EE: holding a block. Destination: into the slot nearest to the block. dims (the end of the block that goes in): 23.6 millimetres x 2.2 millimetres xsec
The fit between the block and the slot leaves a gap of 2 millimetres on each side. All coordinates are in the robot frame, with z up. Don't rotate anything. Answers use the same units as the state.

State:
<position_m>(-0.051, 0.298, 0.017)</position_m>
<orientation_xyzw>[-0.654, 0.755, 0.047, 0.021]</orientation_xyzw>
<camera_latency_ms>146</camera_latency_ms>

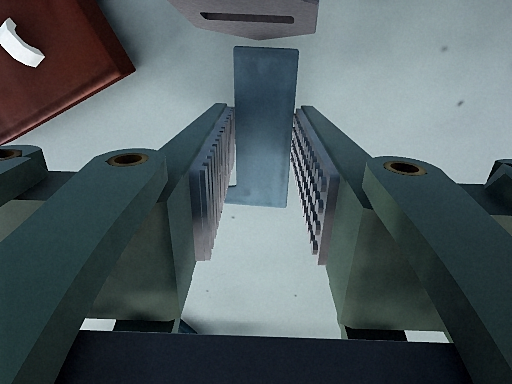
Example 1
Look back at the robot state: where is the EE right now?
(-0.051, 0.298, 0.017)
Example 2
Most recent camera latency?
146 ms
